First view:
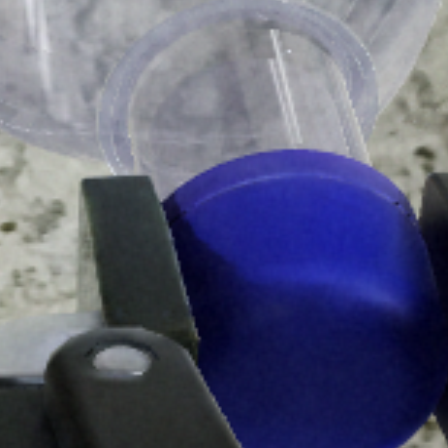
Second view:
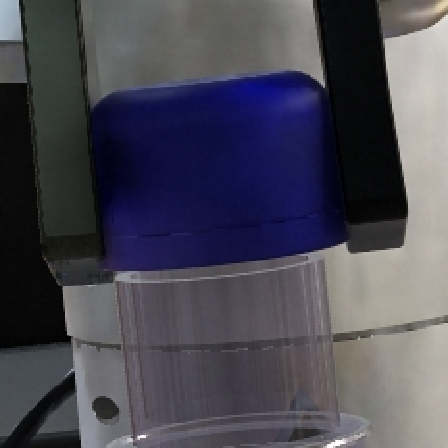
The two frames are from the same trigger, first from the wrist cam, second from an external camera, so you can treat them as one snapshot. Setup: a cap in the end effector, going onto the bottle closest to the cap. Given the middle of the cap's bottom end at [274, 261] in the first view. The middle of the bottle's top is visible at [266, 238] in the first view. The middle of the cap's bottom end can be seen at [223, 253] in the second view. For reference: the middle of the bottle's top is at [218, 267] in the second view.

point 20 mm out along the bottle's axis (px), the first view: [298, 376]
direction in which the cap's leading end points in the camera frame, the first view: [-0.03, -0.68, 0.73]
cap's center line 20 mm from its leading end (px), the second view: [204, 86]
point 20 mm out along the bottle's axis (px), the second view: [201, 101]
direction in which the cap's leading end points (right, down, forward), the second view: [0.12, 0.99, 0.07]
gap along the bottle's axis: 1.8 mm
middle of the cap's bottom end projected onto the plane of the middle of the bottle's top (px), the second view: [225, 267]
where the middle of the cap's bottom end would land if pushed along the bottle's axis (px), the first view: [271, 250]
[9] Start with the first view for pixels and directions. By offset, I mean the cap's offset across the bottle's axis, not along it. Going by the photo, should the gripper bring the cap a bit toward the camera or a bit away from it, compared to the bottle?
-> A bit toward the camera, 1.9 mm.
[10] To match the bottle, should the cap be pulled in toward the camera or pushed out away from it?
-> Pulled in
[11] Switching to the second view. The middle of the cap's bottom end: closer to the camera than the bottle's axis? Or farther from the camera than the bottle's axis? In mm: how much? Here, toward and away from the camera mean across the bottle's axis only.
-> closer, 1.8 mm
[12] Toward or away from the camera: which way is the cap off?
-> Toward the camera
